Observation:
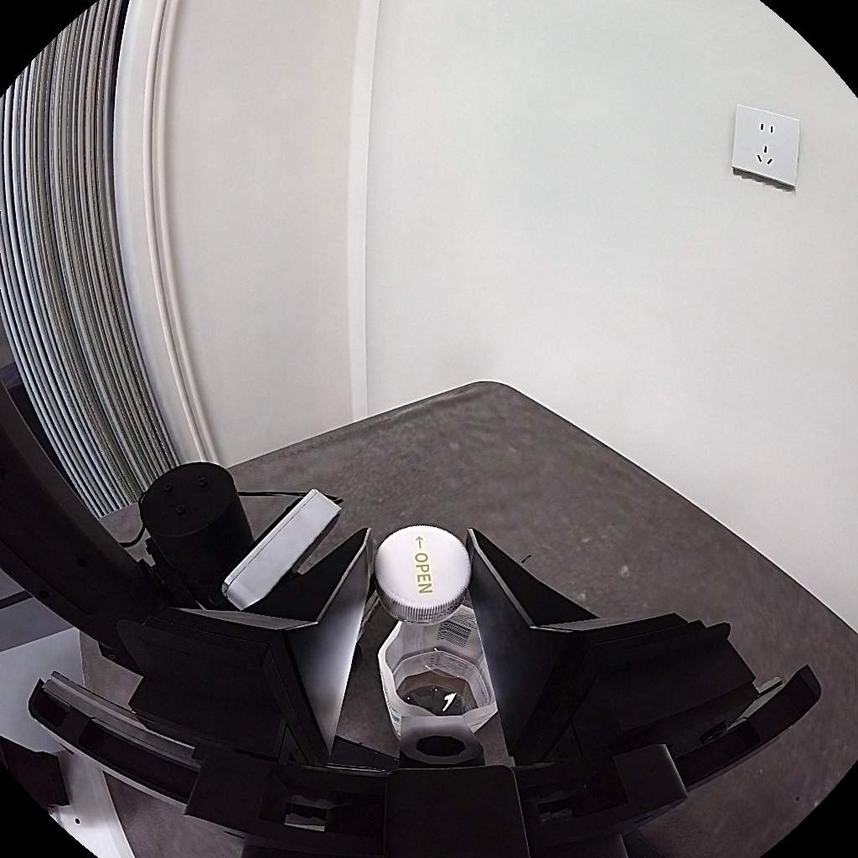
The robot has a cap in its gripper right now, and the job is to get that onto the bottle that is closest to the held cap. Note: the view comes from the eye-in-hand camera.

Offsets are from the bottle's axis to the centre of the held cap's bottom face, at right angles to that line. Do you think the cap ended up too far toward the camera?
No
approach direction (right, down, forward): [-0.04, 0.82, 0.58]
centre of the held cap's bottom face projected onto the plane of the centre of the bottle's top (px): [420, 608]
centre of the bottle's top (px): [458, 627]

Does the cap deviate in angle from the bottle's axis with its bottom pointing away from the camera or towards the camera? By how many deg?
4° away

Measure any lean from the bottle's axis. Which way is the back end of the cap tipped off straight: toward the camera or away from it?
The back end is tipped toward the camera.
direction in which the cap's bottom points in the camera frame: [-0.06, 0.77, 0.64]
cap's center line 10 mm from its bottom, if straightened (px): [422, 569]
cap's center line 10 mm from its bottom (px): [422, 571]
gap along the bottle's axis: 17 mm
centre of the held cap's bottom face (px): [421, 585]
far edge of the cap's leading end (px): [428, 548]
